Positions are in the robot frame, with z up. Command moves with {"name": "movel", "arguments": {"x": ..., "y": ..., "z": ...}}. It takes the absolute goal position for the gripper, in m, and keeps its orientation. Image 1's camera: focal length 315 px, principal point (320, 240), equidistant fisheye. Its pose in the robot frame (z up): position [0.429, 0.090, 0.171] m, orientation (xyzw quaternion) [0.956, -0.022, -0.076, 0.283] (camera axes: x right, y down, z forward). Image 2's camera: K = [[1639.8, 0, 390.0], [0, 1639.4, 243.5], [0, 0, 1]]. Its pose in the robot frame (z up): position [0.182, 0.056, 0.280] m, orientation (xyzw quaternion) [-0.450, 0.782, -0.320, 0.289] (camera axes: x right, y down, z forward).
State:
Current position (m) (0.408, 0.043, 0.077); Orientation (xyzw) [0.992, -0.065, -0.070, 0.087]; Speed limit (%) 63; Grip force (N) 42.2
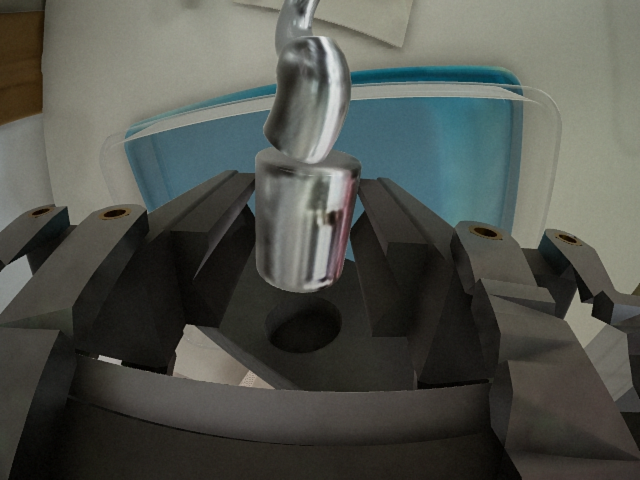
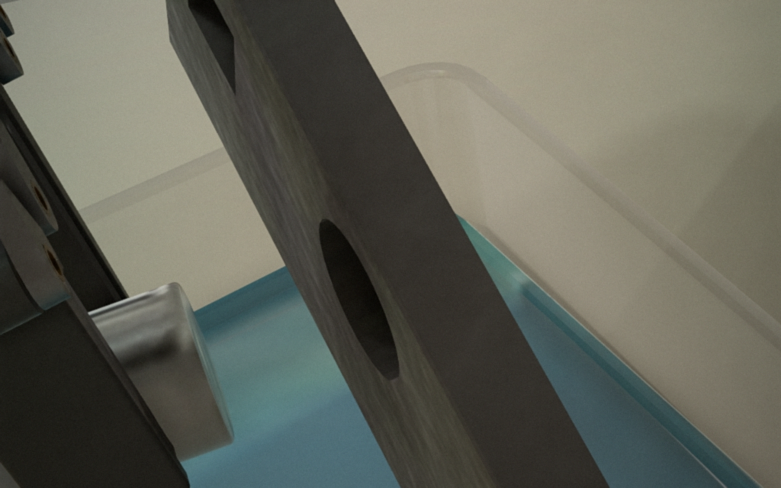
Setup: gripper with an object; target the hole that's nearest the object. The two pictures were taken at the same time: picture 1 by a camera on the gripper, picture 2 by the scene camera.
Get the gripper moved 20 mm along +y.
{"name": "movel", "arguments": {"x": 0.408, "y": 0.063, "z": 0.077}}

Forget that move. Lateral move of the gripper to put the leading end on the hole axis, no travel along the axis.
{"name": "movel", "arguments": {"x": 0.406, "y": 0.043, "z": 0.078}}
